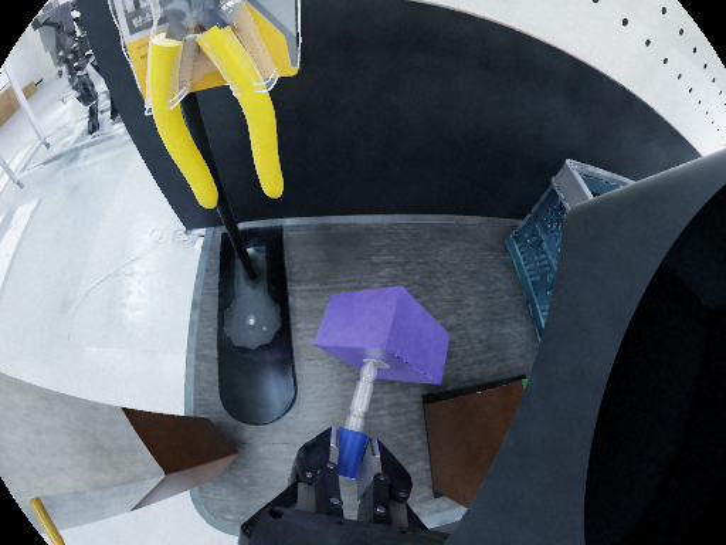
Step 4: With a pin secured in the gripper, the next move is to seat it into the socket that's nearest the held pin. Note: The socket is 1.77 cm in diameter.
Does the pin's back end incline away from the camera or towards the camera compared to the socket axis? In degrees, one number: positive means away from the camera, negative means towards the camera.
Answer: -7
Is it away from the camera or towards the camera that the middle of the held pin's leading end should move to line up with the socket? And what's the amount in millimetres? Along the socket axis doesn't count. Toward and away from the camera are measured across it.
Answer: Unclear from this view: probably between 9.0 mm towards and 12.0 mm away. A closer look or another angle would help.
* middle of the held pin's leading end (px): (371, 361)
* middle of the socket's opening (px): (376, 363)
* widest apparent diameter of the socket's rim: 23 px
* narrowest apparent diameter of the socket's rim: 5 px
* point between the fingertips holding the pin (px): (347, 450)
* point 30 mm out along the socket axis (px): (365, 401)
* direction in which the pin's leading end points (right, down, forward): [0.24, -0.76, 0.60]
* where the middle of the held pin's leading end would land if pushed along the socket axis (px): (371, 360)
